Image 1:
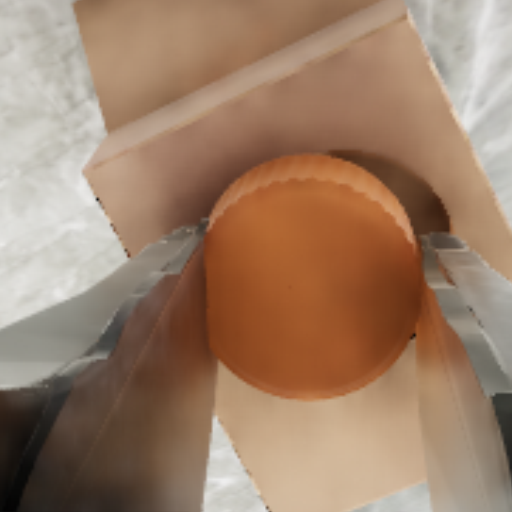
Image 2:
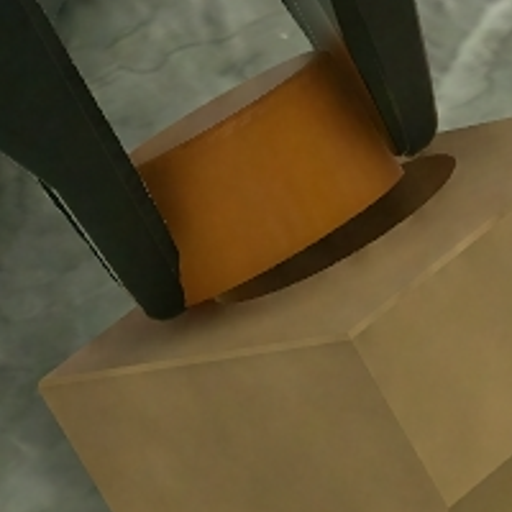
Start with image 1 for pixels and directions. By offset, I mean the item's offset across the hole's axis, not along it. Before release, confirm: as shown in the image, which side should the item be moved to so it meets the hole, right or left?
Right
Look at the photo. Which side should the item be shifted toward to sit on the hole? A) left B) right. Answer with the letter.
B
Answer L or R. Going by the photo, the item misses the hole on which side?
L
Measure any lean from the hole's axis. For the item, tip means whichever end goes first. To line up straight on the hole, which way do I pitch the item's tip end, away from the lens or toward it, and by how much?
Toward the lens, 5°
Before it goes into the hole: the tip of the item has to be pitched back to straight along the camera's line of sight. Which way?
Toward the lens
